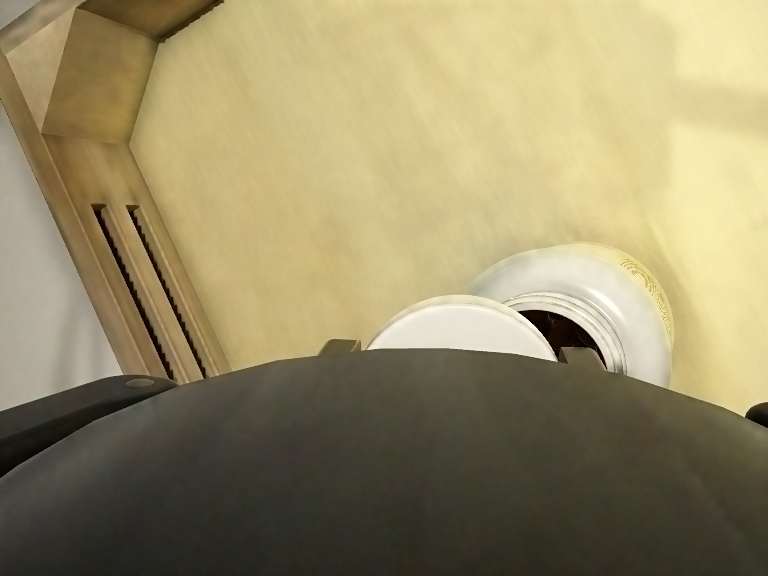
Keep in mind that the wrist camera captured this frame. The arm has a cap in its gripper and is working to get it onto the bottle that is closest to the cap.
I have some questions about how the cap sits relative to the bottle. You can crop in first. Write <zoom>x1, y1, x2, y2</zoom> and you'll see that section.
<zoom>290, 180, 670, 560</zoom>
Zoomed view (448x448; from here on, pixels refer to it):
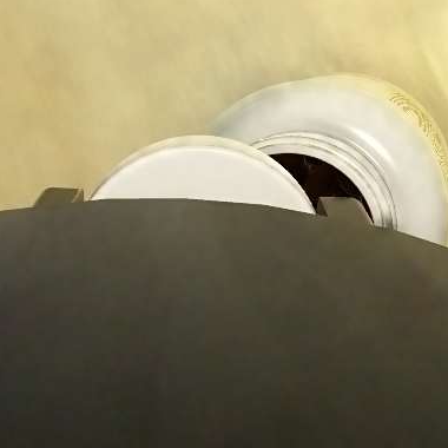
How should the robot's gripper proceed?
Tilt the cap's rear end 12.6 degrees left and 2.4 degrees toward the top of the picture, pivoting on its leading end. Move the cap 10.2 mm right and 1.2 mm toward the bottom of the picture. Then slide it straight on.
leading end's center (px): (198, 257)
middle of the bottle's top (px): (289, 237)
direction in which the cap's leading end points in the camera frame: [0.10, -0.12, 0.99]
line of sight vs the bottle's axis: 13.3 degrees
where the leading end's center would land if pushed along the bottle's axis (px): (235, 227)
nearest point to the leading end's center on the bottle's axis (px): (260, 269)
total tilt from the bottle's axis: 12.8 degrees
